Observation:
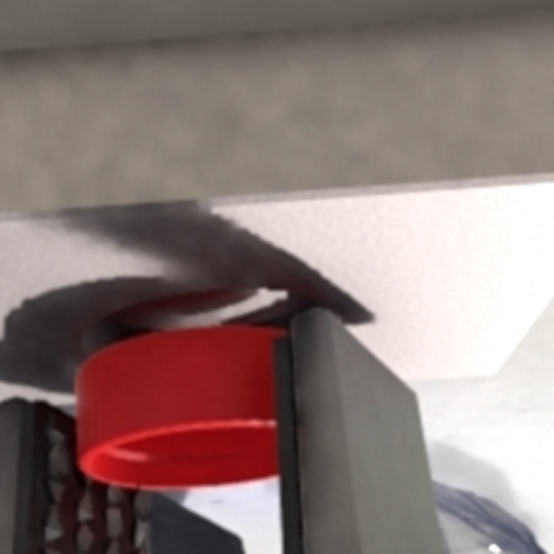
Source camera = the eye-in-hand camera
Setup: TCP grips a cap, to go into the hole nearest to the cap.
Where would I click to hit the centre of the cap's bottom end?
(200, 366)
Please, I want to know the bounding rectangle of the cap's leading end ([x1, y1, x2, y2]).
[74, 321, 327, 404]
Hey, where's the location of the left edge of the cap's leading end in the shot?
(75, 376)
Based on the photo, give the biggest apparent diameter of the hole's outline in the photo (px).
261 px
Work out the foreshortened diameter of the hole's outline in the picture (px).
88 px
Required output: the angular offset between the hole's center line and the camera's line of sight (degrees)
70 degrees
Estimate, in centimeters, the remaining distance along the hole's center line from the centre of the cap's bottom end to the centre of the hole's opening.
0.3 cm
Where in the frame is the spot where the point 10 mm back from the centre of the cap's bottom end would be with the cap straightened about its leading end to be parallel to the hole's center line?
(207, 447)
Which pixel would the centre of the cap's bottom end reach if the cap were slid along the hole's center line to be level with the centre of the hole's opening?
(199, 344)
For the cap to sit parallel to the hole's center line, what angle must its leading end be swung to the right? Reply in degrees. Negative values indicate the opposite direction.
0
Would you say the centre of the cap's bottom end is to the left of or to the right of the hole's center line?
left
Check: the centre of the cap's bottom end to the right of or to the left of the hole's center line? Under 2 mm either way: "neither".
neither
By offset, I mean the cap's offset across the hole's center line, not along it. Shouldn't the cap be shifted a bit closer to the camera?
Yes
